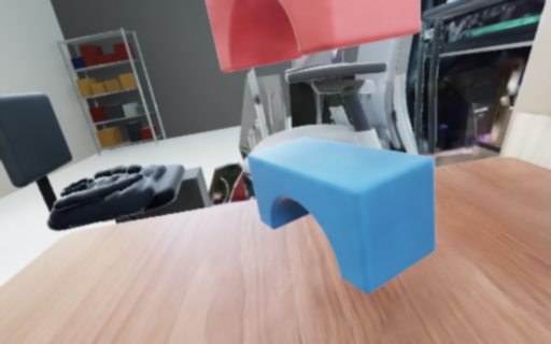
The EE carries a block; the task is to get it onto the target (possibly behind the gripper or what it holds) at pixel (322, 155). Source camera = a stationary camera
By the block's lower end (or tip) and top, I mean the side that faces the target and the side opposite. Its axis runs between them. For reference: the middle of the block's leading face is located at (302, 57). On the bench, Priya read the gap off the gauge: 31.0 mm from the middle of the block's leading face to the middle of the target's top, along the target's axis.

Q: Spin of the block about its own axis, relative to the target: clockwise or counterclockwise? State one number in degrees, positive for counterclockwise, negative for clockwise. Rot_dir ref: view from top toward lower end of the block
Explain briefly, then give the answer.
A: Across its lower end, its midline runs from (260, 65) to (338, 50)
Matched to the target, that would run from (259, 65) to (339, 49)
So it's rolled about 1° counterclockwise
Answer: 1

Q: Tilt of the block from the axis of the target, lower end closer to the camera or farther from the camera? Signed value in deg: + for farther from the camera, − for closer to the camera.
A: 1

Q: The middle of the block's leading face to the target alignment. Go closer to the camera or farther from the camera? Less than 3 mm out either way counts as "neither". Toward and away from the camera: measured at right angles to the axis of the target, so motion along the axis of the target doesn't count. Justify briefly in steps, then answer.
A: Lower end at (302, 57), target at (322, 155)
Gap along the axis ≈ 31.0 mm
Pushed straight on, it lands at (316, 154)
Its miss has a component of 1.3 px farther from the camera
Scale that way ≈ 0.85 px/mm
Offset = 1.3 / 0.85 = 1.5 mm
Answer: neither

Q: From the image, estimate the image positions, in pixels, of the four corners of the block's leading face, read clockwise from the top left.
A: (220, 73), (331, 49), (423, 32), (287, 60)

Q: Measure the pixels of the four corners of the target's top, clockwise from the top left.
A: (244, 154), (305, 135), (436, 155), (356, 191)

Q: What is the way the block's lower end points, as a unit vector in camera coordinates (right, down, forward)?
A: [0.18, 0.93, 0.32]

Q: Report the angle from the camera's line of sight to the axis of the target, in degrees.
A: 74°

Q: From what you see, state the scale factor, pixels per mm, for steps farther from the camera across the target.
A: 0.9

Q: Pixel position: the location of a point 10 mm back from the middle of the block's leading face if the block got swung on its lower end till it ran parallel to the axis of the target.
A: (297, 21)
